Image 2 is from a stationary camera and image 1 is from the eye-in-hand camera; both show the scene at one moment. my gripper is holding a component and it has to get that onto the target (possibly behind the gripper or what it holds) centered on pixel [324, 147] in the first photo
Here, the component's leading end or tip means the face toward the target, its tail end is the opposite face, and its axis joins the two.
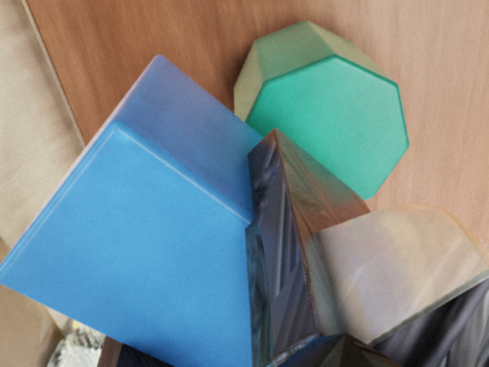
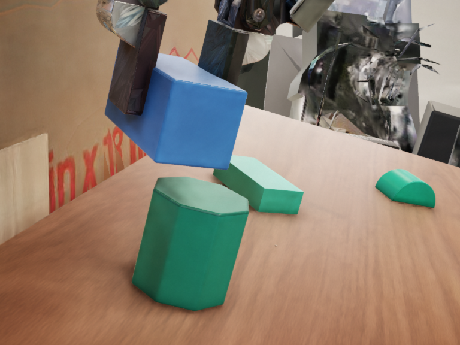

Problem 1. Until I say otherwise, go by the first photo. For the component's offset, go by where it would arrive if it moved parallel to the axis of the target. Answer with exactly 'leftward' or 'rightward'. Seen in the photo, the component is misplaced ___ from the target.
leftward
